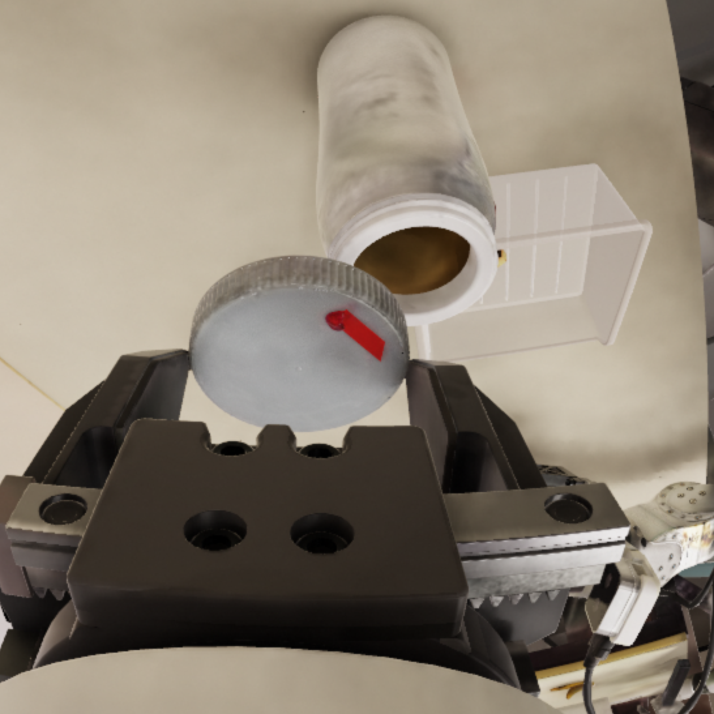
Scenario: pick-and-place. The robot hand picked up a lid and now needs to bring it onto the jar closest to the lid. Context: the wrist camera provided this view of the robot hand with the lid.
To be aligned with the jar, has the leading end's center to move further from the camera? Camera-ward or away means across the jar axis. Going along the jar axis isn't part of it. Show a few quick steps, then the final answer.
Leading end at [299, 339], jar at [414, 274]
Gap along the axis ≈ 23.5 mm
Pushed straight on, it lands at [300, 268]
Its miss has a component of 14.3 px nearer to the camera
Scale that way ≈ 2.68 px/mm
Offset = 14.3 / 2.68 = 5.3 mm
Final answer: yes
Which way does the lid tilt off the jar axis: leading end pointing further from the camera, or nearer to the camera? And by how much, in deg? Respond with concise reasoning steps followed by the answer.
If it were straight, the lid would be seen about 51° from end-on
It's seen about 45° from end-on
Its back end leans 51 - 45 = 6° nearer to the camera, so its leading end points further from the camera
Final answer: 6° further
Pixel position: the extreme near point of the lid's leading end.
[286, 254]
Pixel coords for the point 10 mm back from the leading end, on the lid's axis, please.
[298, 370]
